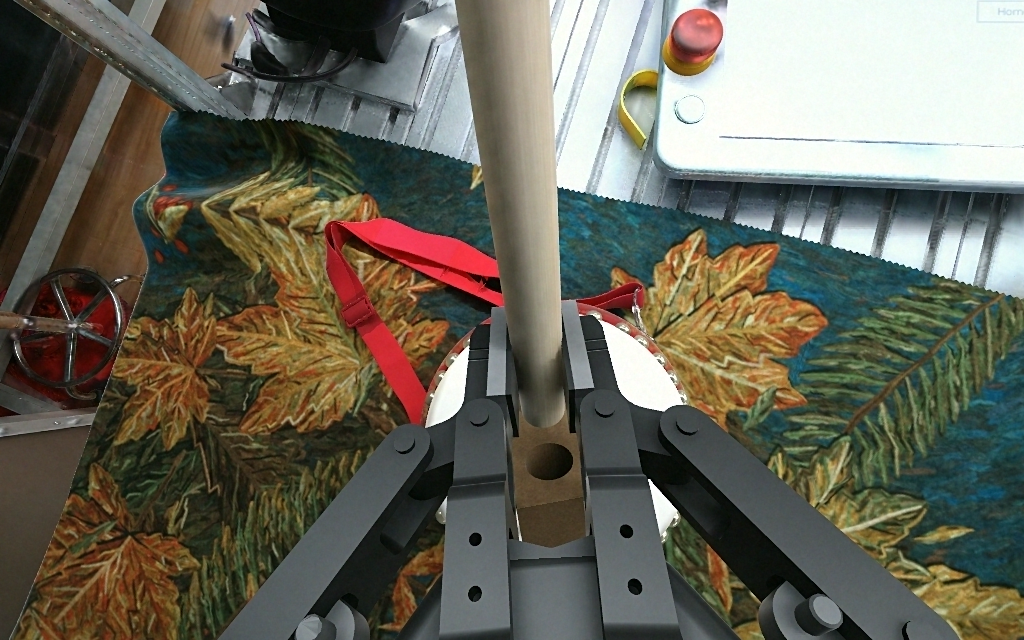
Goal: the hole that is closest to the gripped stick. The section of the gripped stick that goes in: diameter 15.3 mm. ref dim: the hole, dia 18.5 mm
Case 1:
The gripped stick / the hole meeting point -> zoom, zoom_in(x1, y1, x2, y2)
zoom_in(430, 250, 690, 510)
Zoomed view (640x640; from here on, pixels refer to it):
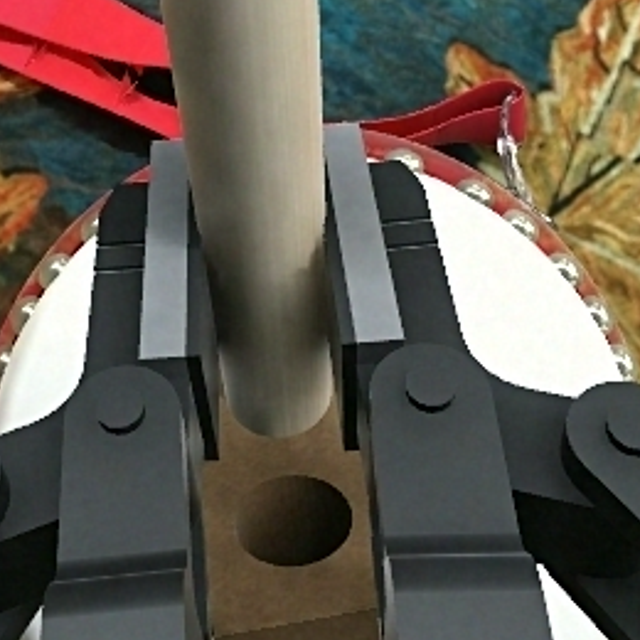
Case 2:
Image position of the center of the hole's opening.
(292, 518)
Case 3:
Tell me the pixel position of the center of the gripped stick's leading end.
(278, 398)
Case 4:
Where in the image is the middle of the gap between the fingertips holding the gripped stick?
(262, 216)
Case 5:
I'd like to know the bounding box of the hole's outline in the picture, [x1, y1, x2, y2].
[232, 475, 352, 566]
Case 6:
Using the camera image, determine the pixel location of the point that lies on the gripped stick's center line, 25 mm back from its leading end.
(267, 279)
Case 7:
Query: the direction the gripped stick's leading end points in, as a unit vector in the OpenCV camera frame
[0.11, 0.75, 0.65]
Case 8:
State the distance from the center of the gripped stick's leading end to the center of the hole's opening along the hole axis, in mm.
24.6
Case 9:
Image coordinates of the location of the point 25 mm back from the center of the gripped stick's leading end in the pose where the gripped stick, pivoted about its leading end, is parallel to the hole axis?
(261, 250)
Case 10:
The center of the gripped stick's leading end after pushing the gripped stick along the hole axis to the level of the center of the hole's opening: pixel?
(294, 522)
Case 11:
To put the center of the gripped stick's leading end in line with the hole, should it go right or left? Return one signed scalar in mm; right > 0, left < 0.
-0.2
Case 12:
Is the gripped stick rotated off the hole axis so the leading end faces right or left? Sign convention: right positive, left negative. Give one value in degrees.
-1
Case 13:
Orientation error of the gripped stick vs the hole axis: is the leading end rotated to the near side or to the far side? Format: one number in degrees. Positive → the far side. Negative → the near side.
14
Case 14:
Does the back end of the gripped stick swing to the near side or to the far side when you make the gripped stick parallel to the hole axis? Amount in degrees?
14° to the far side
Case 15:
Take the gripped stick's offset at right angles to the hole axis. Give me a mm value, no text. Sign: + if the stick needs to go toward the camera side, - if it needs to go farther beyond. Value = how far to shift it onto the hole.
-0.8
